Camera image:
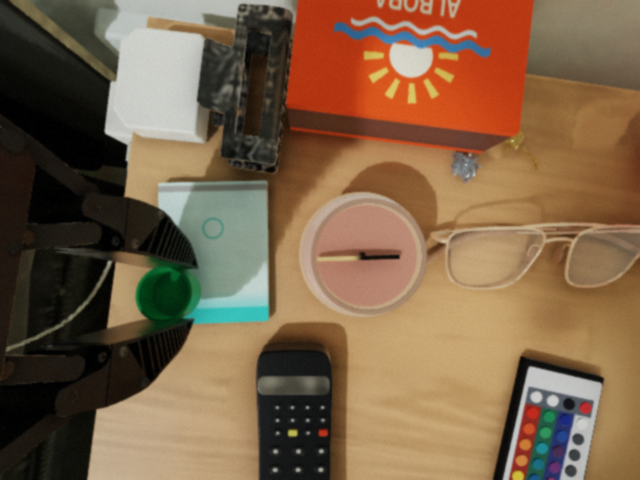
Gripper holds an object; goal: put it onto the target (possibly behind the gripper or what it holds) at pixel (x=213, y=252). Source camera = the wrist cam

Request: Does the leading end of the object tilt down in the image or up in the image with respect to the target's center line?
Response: down
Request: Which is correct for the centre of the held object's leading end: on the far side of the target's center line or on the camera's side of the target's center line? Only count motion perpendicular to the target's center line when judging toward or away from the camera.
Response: far side
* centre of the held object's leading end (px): (176, 293)
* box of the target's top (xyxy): [157, 180, 268, 325]
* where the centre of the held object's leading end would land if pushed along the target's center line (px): (183, 290)
